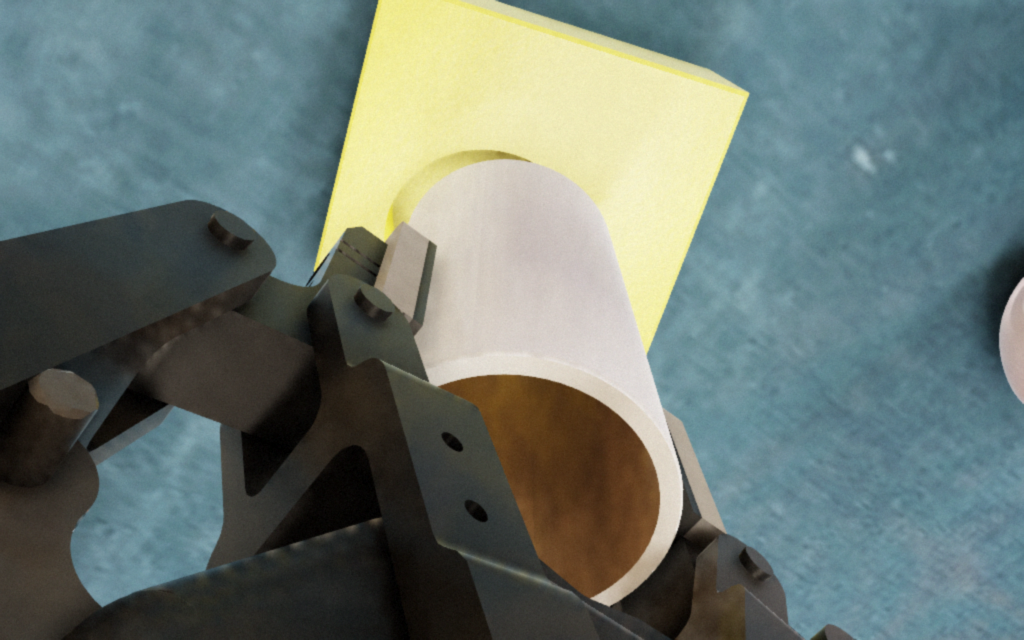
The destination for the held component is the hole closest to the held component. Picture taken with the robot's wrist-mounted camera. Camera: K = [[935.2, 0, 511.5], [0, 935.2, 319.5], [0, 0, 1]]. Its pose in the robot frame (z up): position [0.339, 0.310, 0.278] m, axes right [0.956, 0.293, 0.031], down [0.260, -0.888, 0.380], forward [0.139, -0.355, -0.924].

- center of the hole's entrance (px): (485, 245)
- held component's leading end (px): (508, 256)
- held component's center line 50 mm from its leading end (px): (508, 354)
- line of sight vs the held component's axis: 20°
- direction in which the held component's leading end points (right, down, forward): [0.00, -0.41, 0.91]
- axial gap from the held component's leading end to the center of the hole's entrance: 29.9 mm
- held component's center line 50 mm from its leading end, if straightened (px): (516, 345)
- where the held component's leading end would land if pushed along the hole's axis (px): (505, 219)
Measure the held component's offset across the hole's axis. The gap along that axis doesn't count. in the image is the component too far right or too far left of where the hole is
too far right
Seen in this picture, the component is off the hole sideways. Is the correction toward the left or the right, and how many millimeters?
Toward the left, 5.6 mm
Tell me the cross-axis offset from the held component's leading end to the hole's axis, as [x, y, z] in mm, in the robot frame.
[-3.1, -8.0, 0.0]
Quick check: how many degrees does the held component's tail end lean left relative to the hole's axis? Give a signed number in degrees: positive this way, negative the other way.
2
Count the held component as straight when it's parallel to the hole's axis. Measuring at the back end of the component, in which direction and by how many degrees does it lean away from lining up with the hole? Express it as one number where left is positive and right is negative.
+2°
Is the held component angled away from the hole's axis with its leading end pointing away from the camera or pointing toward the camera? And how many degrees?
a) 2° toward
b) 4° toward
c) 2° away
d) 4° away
a
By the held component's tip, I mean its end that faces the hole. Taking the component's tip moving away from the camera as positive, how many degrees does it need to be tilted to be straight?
2°
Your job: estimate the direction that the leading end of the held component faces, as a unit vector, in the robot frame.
[0.02, 0.04, -1.00]
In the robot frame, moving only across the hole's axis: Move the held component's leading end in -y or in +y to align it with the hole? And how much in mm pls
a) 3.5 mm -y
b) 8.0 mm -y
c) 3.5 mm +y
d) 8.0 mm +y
b
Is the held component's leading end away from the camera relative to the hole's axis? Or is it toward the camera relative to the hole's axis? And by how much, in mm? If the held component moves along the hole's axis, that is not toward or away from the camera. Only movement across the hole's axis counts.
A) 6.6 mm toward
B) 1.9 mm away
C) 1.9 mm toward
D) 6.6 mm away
A
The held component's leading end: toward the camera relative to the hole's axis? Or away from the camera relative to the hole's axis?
toward
